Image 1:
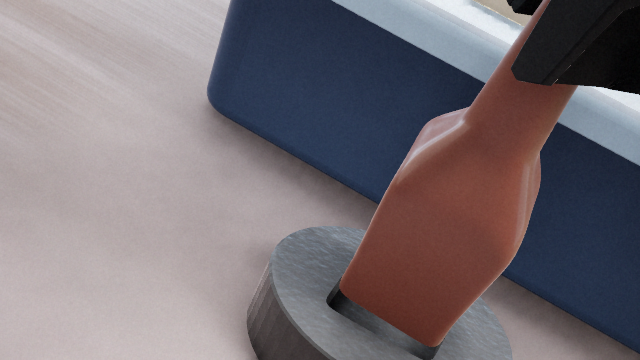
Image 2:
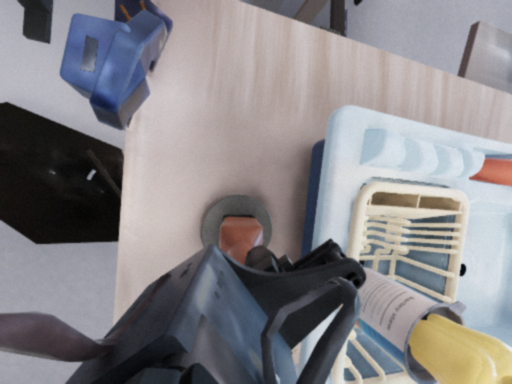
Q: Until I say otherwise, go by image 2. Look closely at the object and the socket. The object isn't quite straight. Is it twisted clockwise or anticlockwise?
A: anticlockwise
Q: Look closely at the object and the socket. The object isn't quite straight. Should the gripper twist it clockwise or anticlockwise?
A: clockwise
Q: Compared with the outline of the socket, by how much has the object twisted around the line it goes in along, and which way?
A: Anticlockwise, 1.7°.
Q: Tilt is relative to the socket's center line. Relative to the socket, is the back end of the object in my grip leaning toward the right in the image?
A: No
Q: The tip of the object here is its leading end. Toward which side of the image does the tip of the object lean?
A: Right
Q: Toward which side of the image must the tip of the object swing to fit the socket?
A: Left
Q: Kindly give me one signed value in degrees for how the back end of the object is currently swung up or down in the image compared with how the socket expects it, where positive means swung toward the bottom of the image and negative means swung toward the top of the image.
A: +2.4°
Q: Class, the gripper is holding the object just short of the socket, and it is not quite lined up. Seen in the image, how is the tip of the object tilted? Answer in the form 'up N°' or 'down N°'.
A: up 2.4°
